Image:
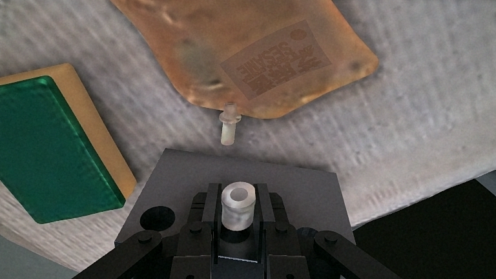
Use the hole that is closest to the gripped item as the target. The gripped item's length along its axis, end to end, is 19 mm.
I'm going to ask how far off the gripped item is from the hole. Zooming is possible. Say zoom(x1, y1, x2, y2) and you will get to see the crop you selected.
zoom(190, 170, 290, 270)
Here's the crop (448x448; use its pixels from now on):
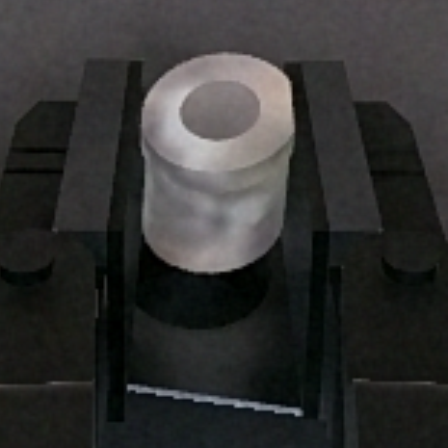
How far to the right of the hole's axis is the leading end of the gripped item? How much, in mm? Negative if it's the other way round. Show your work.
Leading end at (209, 224), hole at (195, 266)
Gap along the axis ≈ 8.1 mm
Pushed straight in, it lands at (202, 271)
Its miss has a component of 7.6 px right
Scale that way ≈ 8.31 px/mm
Offset = 7.6 / 8.31 = 0.9 mm
So: 0.9
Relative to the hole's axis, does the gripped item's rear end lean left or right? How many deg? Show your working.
Leading end at (209, 224)
10 mm back along its center line: (214, 163)
If it were straight, that would be at (219, 161)
The difference has a component of 4.5 px left
At about 8.82 px/mm, that's 4.5 / 8.82 = 0.5 mm
Its rear end leans asin(0.5 / 10) = 3° that way, so its leading end points right
So: 3° left
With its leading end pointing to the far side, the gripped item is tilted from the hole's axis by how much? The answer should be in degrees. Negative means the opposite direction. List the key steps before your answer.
Leading end at (209, 224)
10 mm back along its center line: (214, 163)
If it were straight, that would be at (219, 161)
The difference has a component of 2.0 px to the near side
At about 6.24 px/mm, that's 2.0 / 6.24 = 0.3 mm
Its rear end leans asin(0.3 / 10) = 2° that way, so its leading end points to the far side
So: 2
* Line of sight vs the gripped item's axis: 42°
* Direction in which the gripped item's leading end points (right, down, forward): [-0.07, 0.83, 0.55]
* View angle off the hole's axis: 42°
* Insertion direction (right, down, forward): [-0.13, 0.84, 0.52]
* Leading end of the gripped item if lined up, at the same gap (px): (202, 219)
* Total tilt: 3°
